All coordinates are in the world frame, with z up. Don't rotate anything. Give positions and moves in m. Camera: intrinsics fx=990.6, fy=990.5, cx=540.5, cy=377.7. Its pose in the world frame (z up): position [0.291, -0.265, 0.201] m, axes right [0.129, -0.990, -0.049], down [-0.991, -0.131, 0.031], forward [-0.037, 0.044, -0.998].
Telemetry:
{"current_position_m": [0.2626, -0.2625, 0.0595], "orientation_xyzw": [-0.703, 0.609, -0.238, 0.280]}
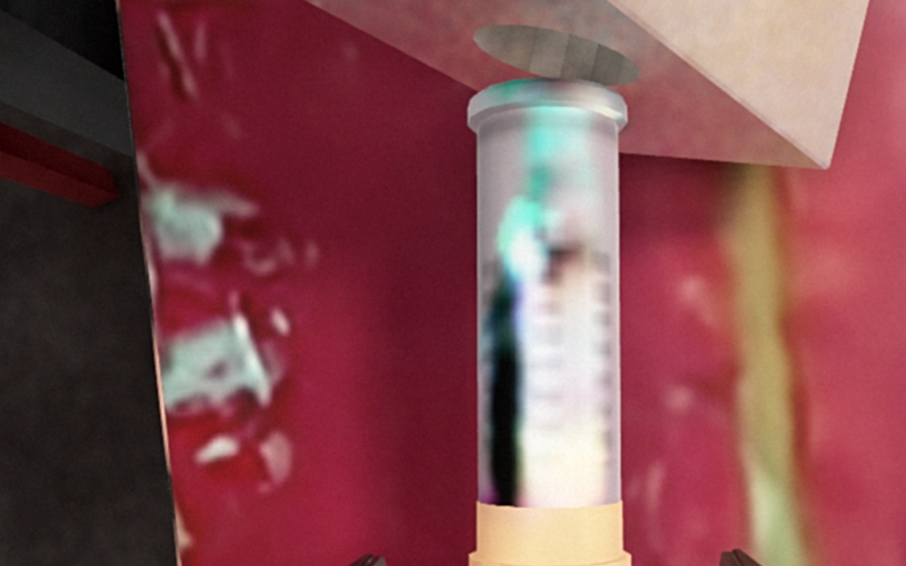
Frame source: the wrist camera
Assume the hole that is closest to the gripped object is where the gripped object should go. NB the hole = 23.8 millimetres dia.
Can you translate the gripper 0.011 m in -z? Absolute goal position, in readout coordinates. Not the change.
[0.2626, -0.2625, 0.0485]
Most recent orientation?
[-0.703, 0.609, -0.238, 0.280]
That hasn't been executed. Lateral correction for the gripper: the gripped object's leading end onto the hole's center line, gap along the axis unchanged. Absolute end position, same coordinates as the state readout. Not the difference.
[0.2626, -0.2630, 0.0652]
